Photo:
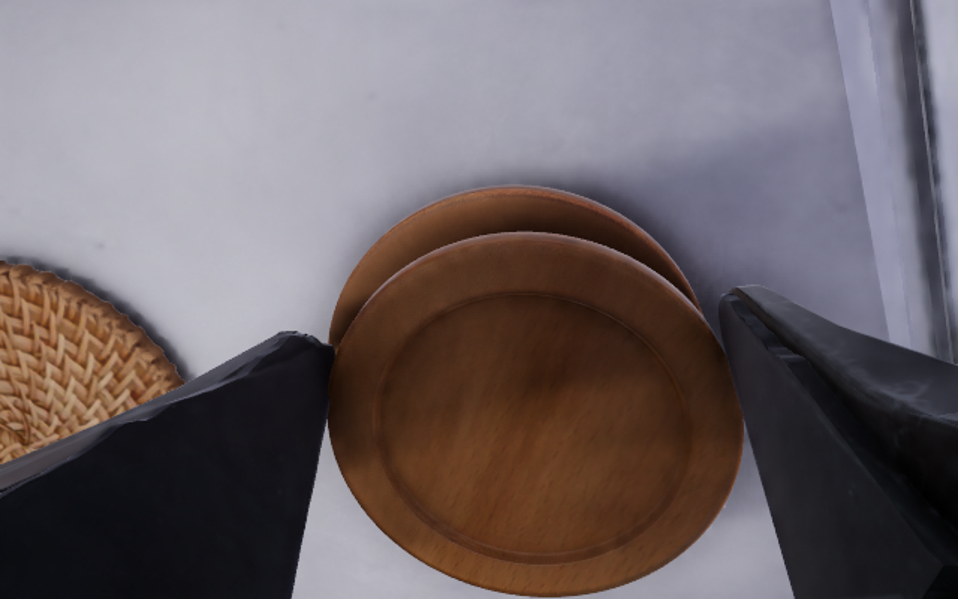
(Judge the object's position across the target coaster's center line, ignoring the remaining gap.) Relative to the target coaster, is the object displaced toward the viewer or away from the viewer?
Away from the viewer
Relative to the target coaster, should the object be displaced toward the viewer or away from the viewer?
Toward the viewer
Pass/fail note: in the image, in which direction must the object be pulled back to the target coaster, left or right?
Left
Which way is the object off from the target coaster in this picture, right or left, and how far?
Right, 5.2 mm
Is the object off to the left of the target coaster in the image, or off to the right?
It's off to the right.
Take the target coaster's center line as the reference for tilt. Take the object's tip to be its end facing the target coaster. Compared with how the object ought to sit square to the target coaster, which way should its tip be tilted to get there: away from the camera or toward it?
Away from the camera
